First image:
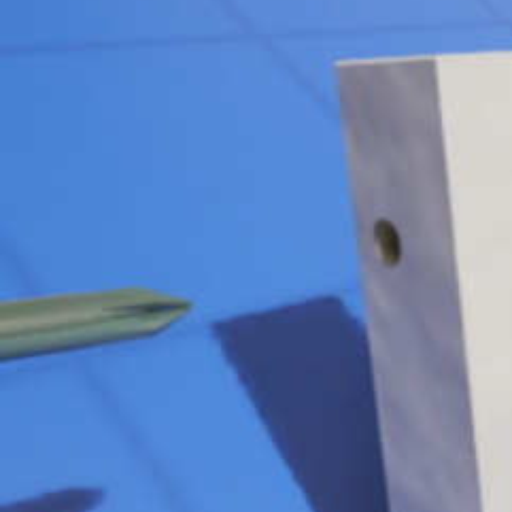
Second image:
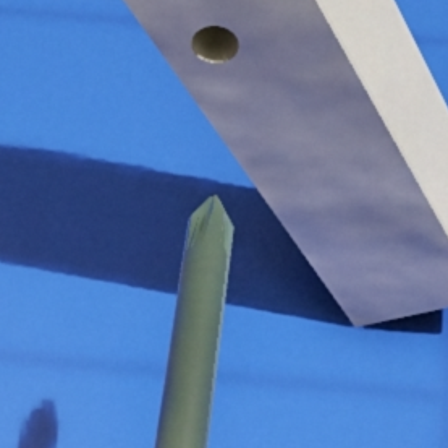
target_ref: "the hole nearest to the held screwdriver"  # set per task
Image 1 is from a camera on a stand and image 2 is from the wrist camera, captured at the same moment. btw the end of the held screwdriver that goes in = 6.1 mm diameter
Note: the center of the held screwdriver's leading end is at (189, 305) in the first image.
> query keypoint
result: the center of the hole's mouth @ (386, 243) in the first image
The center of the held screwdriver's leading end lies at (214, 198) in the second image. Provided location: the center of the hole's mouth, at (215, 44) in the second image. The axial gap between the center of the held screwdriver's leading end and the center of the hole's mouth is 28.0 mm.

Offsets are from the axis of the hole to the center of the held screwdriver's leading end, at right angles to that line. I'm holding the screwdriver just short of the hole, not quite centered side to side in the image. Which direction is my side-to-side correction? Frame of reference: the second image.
Leftward.
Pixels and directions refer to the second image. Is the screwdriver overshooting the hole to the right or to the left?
right
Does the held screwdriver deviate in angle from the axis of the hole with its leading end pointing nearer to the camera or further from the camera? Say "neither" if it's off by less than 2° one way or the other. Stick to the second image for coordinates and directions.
Further
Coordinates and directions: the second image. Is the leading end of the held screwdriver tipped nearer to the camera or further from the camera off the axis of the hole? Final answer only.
Further
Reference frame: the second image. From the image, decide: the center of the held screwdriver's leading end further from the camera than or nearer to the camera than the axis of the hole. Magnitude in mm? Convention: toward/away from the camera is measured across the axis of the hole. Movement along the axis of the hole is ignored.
1 mm further
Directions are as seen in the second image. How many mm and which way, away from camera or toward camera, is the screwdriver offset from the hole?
1 mm away from the camera.
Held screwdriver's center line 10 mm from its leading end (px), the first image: (98, 318)
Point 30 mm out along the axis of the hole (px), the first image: (161, 287)
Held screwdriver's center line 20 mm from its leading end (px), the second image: (199, 309)
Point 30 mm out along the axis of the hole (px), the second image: (189, 203)
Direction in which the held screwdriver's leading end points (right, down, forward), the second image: [0.16, -0.82, 0.55]
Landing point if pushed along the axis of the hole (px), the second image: (236, 50)
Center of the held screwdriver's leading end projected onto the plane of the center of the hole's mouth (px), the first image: (397, 261)
